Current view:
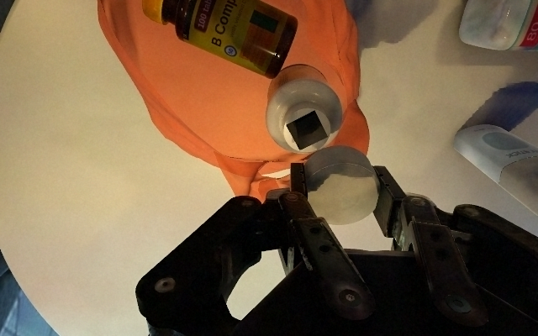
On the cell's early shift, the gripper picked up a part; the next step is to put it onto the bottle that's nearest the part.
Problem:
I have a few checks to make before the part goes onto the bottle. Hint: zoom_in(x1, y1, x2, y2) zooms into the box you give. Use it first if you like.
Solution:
zoom_in(270, 90, 420, 240)
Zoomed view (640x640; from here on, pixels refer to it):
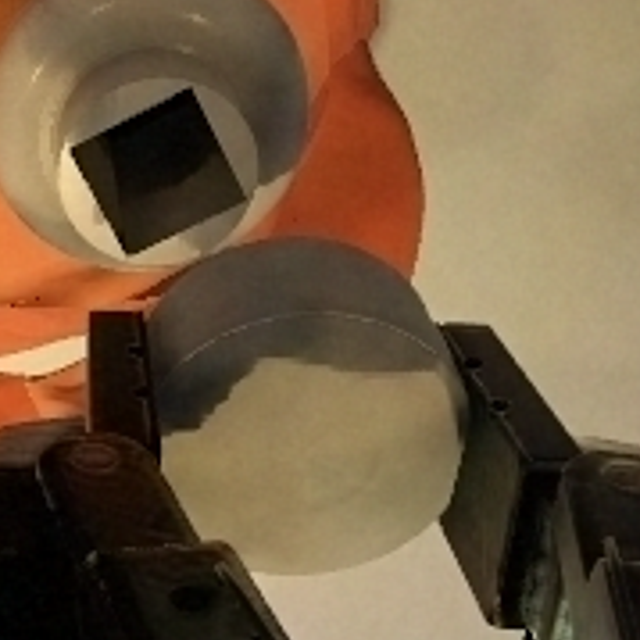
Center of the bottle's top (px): [158, 175]
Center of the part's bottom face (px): [283, 364]
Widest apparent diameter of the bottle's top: 202 px
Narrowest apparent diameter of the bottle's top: 183 px
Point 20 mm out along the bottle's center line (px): [171, 226]
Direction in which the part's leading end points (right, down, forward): [0.06, -0.54, 0.84]
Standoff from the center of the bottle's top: 42 mm
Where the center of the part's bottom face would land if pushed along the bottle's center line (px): [236, 234]
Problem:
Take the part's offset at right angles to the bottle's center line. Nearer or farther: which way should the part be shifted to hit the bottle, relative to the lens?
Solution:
Nearer
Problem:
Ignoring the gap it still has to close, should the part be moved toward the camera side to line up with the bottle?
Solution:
Yes
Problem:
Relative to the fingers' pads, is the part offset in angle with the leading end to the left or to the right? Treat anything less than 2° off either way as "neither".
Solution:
neither
